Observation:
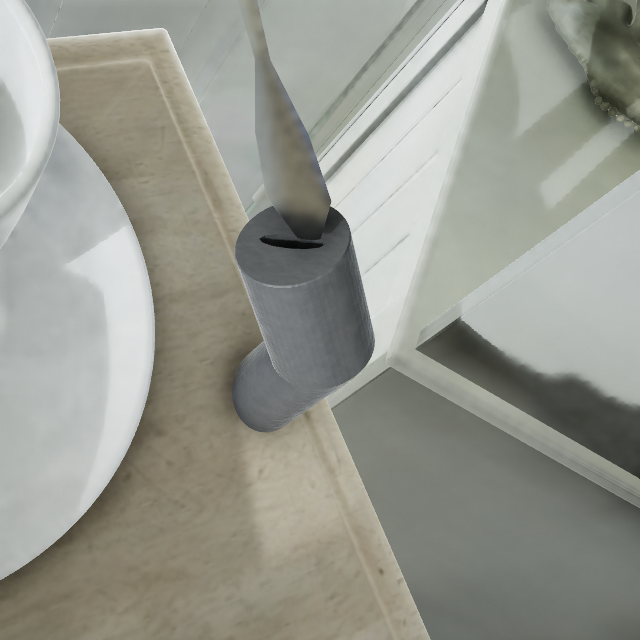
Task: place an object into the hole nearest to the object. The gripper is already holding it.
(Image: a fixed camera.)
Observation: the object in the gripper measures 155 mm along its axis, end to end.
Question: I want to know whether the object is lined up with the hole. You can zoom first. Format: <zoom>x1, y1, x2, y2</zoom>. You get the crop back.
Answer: <zoom>220, 10, 480, 270</zoom>
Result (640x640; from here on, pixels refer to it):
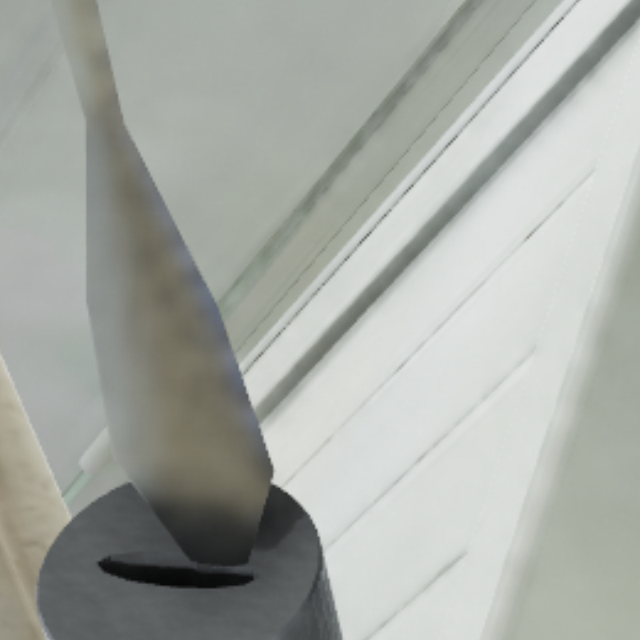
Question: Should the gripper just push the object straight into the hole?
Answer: Not yet. Move the object 4.8 mm left and 3.6 mm to the far side. Then push it straight in.
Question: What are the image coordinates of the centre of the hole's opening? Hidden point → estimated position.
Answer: (177, 569)
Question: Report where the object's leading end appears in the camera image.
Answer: (217, 560)
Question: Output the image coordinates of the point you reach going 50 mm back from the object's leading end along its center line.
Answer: (130, 219)
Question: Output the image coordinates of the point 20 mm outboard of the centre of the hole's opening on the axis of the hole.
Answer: (141, 446)
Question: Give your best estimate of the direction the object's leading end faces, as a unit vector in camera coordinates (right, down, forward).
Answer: [0.17, 0.62, 0.76]
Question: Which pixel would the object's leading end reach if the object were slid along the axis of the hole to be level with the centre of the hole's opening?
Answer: (223, 579)
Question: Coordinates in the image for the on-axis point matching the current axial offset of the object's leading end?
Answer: (171, 550)
